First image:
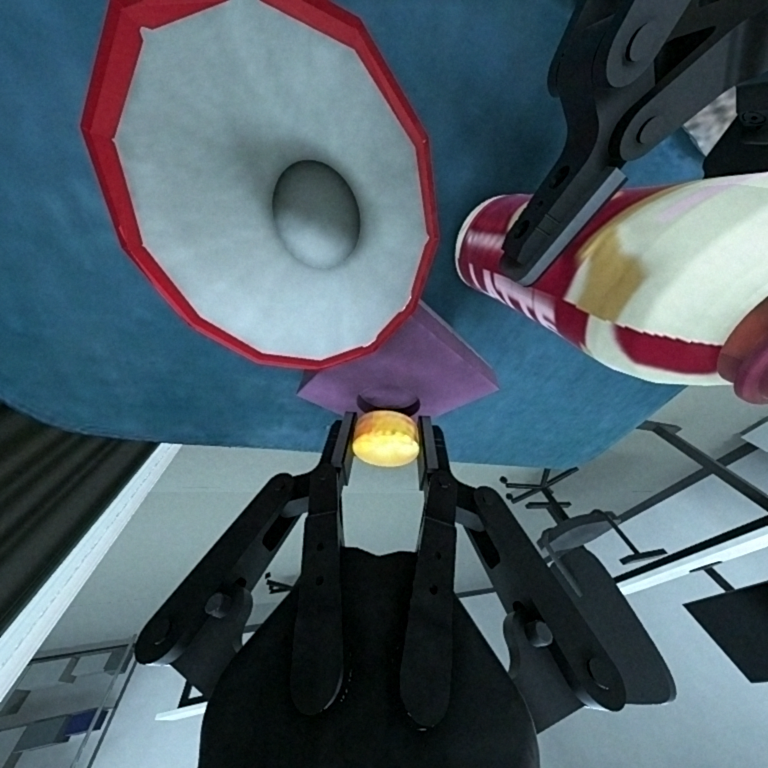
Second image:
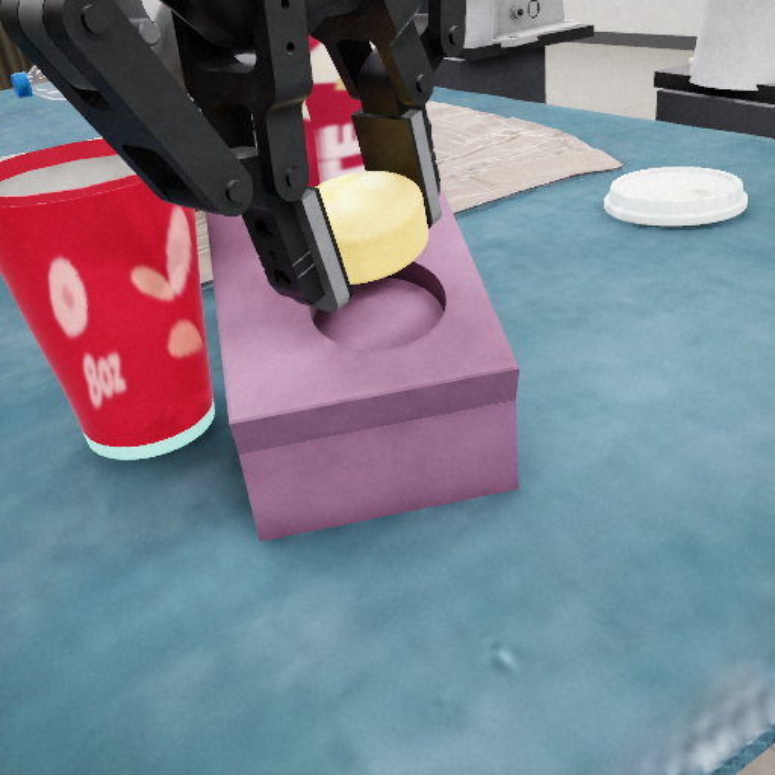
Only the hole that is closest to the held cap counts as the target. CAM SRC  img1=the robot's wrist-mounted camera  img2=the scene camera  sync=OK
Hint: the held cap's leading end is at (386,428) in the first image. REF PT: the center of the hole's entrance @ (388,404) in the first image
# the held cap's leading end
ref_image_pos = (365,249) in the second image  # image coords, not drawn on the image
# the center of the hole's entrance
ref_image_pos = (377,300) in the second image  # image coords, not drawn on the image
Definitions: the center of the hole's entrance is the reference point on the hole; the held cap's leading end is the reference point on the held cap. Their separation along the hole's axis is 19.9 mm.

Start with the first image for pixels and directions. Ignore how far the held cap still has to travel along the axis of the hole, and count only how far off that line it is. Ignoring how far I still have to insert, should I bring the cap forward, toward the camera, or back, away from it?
I should bring it back.

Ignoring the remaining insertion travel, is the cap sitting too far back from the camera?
No.

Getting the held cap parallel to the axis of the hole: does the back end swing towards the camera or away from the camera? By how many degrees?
10.3 degrees away

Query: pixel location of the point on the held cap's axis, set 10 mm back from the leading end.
(385,442)

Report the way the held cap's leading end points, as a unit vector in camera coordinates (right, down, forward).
[0.06, -0.67, 0.74]

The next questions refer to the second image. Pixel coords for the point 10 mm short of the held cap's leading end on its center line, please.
(359,221)

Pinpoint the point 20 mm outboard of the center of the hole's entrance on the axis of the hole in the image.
(374,253)

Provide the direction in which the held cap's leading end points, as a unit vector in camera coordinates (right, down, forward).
[0.17, 0.72, 0.67]

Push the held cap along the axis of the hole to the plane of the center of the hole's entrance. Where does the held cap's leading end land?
(369,297)

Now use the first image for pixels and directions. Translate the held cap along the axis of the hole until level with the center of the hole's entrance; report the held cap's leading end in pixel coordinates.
(388,402)
